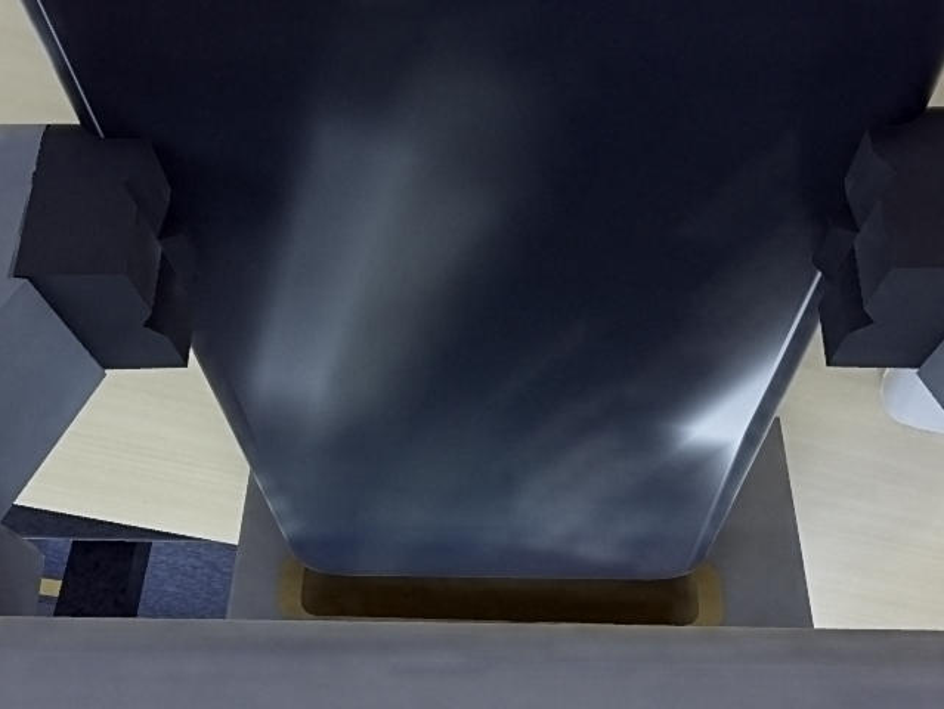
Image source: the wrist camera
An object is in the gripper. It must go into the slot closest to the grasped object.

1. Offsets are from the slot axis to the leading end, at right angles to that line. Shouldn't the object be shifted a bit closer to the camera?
Yes
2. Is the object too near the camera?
No
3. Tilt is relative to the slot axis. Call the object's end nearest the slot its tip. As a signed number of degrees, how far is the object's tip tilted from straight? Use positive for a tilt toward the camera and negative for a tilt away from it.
-5°
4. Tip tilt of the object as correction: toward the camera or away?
As correction, the tip should be tilted 5° toward the camera.
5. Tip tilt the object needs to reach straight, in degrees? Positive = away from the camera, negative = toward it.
-5°
